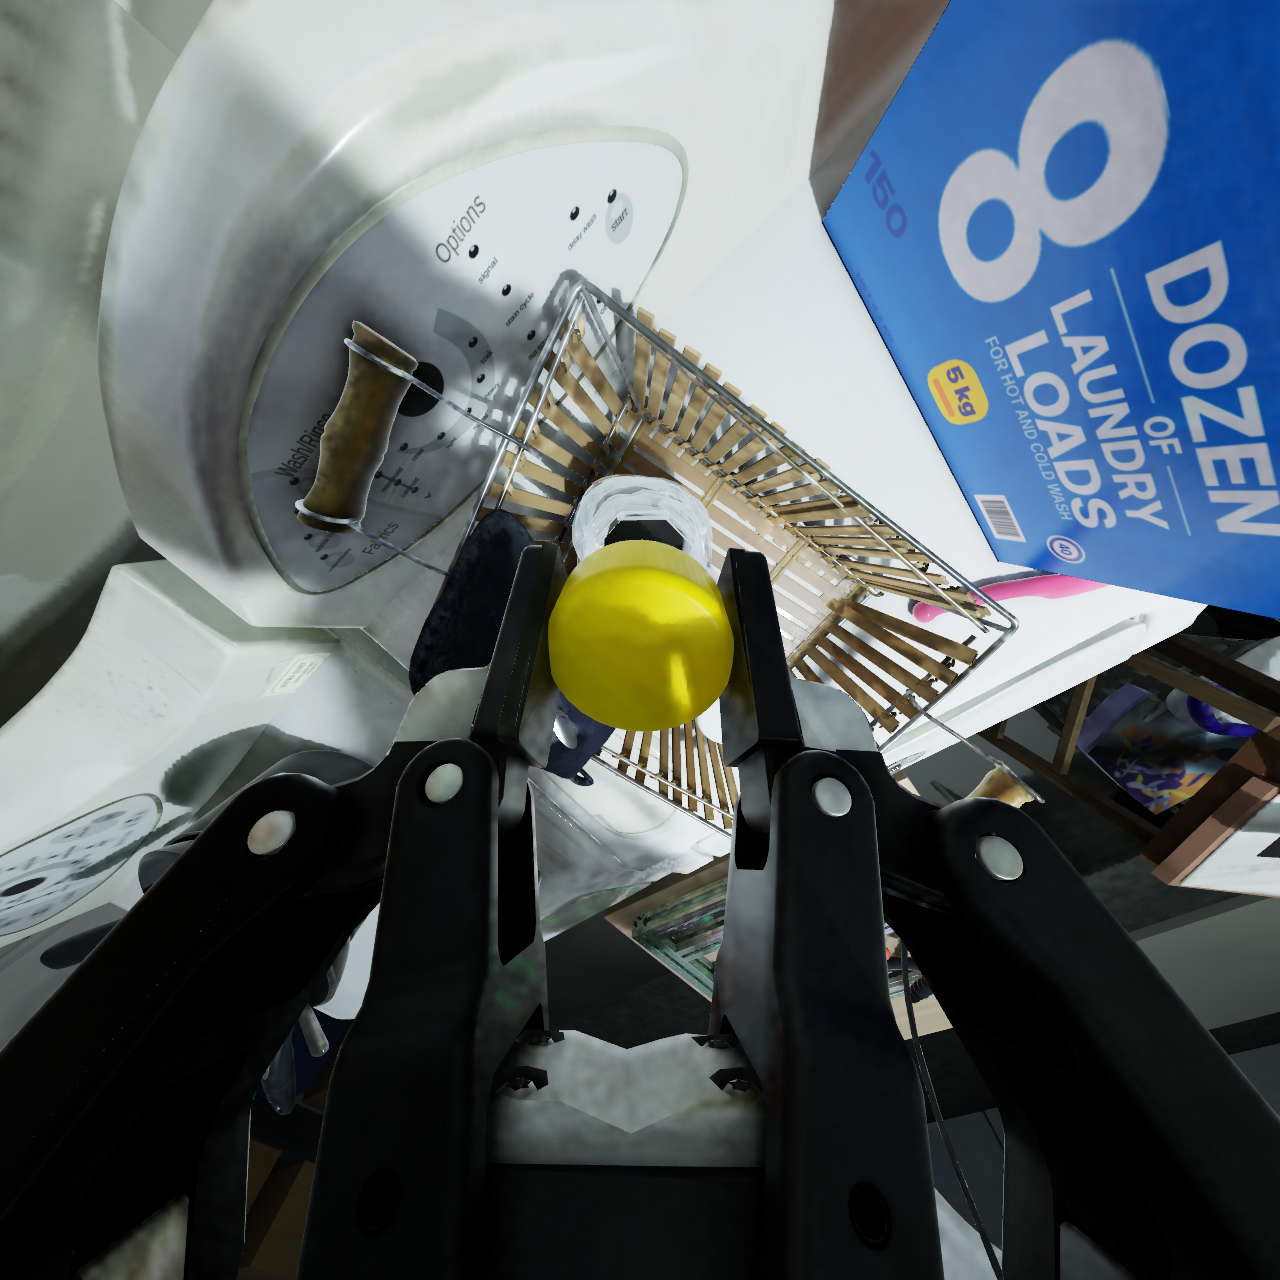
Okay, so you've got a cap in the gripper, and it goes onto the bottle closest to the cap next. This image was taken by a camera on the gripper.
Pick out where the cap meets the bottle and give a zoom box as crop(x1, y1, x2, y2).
crop(520, 430, 820, 730)
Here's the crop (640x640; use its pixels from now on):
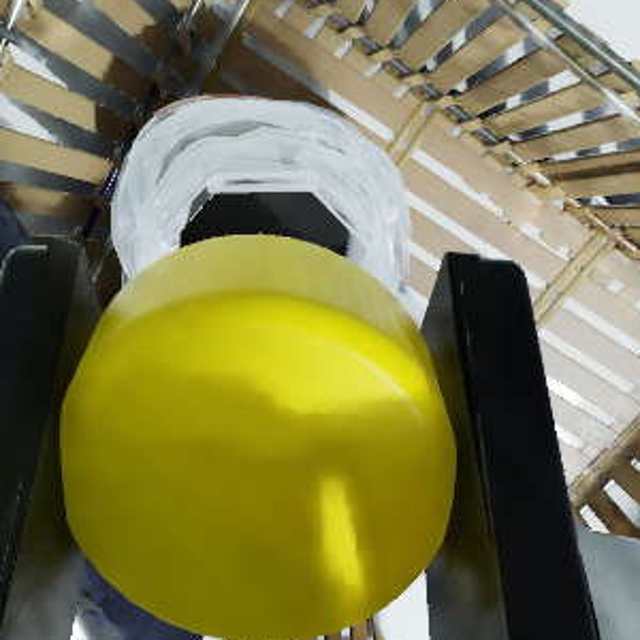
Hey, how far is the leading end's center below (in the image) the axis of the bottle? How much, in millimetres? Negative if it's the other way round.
7
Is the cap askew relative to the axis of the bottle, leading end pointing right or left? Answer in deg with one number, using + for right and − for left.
-1
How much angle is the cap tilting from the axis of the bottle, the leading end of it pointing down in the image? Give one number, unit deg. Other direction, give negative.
-8
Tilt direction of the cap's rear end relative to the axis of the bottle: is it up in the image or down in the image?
Down
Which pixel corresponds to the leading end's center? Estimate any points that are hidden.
(259, 409)
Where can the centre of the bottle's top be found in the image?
(265, 310)
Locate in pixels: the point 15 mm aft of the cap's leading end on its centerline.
(255, 490)
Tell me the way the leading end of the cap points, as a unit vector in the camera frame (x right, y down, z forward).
[0.03, -0.51, 0.86]
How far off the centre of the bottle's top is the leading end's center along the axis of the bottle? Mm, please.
Hard to tell from nearly end-on: roughly 12 to 23 mm. A side view would settle it.
